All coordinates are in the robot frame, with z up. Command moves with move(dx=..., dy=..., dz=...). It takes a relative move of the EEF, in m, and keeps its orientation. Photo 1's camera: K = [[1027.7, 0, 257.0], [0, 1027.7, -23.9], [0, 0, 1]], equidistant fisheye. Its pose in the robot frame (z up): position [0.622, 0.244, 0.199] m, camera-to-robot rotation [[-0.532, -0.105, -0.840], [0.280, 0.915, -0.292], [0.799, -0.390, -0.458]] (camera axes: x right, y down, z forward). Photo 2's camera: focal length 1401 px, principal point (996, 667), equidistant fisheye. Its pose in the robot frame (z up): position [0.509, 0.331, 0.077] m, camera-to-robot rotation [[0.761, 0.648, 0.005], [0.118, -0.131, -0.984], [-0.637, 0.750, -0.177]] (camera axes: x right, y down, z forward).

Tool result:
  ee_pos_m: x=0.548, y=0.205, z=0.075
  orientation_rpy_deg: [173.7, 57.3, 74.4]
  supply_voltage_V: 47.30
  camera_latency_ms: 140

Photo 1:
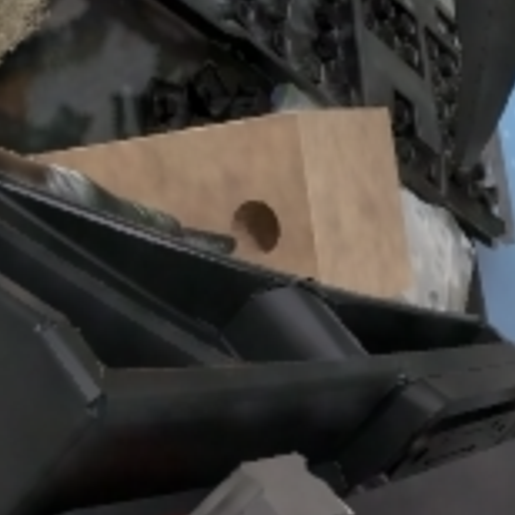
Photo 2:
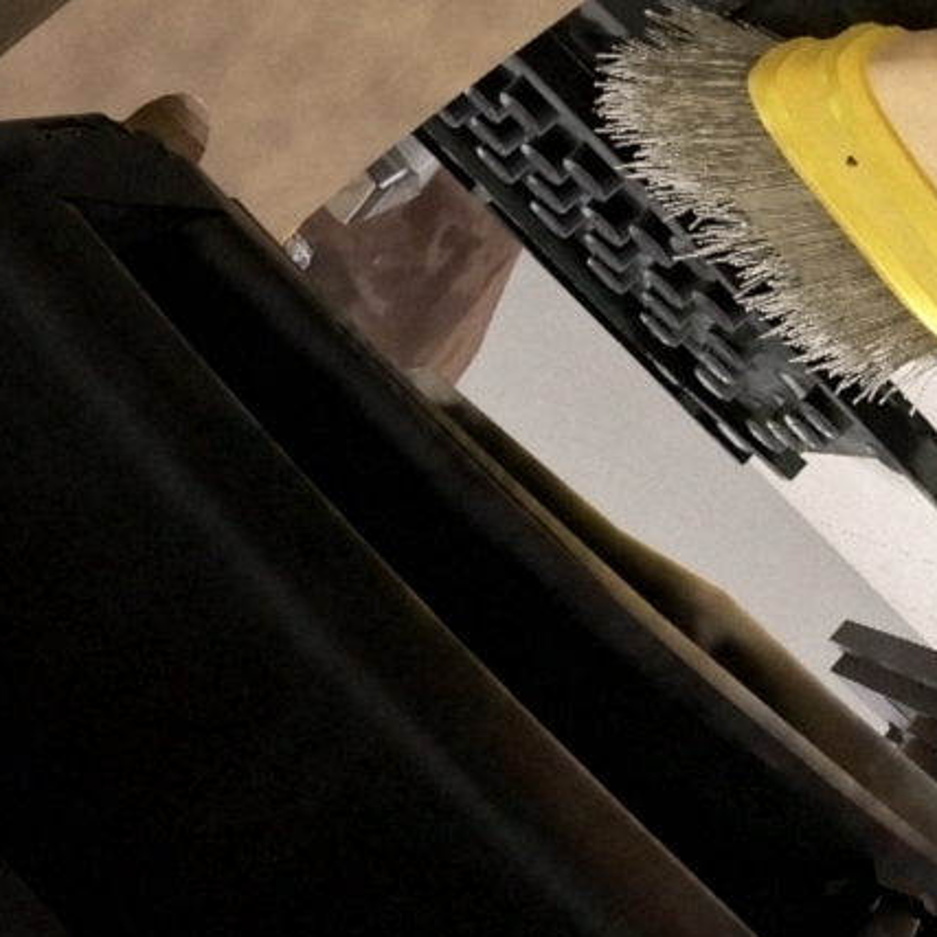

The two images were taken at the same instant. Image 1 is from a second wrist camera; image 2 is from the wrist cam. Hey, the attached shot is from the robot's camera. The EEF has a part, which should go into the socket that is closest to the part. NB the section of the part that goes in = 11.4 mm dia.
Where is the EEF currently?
x=0.548, y=0.205, z=0.075
